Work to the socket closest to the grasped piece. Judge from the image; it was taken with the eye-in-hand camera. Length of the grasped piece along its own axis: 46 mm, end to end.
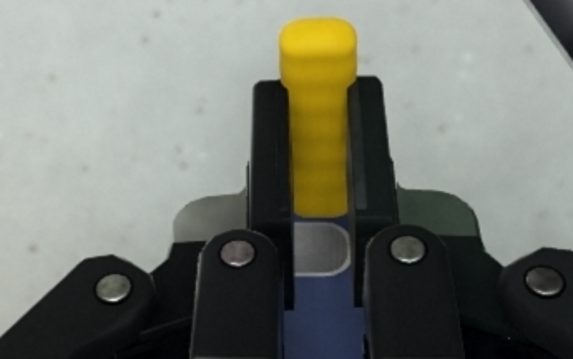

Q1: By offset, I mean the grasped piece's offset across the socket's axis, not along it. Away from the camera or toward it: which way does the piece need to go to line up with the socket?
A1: toward
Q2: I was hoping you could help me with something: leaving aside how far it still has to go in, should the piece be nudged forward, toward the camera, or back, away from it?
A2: forward
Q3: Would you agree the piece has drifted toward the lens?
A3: No
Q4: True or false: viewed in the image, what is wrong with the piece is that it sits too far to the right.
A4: True
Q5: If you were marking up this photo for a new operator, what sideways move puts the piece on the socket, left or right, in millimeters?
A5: Left, 2.9 mm
